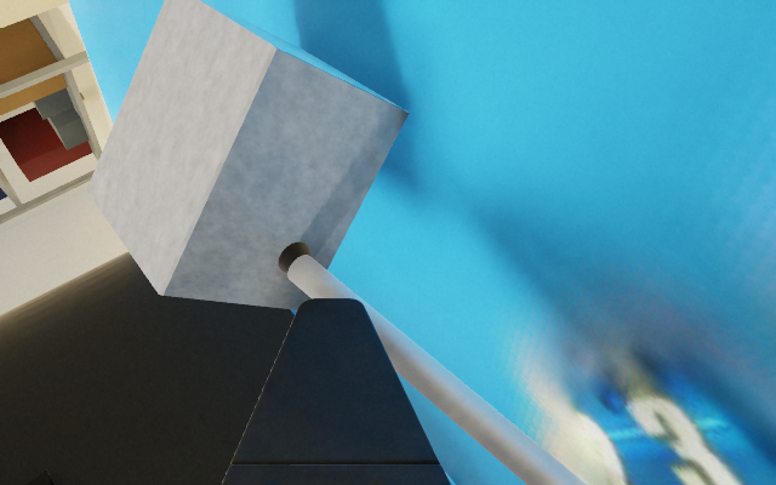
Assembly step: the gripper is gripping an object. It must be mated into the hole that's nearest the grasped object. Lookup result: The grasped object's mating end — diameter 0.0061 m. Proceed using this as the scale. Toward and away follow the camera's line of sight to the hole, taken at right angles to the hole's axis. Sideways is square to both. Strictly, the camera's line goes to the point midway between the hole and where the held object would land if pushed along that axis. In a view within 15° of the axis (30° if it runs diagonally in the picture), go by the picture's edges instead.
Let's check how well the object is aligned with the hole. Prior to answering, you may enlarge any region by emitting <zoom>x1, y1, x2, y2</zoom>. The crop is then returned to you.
<zoom>230, 200, 410, 380</zoom>
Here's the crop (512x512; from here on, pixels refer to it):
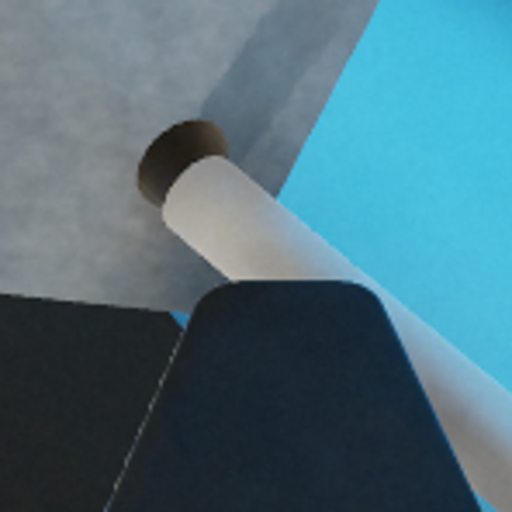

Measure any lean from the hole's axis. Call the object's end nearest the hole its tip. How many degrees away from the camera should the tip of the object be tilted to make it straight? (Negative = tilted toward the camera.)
13°

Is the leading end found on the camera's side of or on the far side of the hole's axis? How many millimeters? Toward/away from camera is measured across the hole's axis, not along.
Far side, 1.7 mm

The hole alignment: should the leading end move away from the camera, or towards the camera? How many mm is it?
Towards, 1.7 mm
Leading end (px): (193, 189)
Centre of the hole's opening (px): (183, 164)
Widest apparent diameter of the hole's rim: 104 px
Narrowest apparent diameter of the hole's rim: 73 px
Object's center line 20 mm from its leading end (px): (400, 365)
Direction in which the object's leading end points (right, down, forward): [-0.72, -0.55, 0.43]

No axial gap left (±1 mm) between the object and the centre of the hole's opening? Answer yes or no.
Yes
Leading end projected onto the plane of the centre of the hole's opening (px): (187, 183)
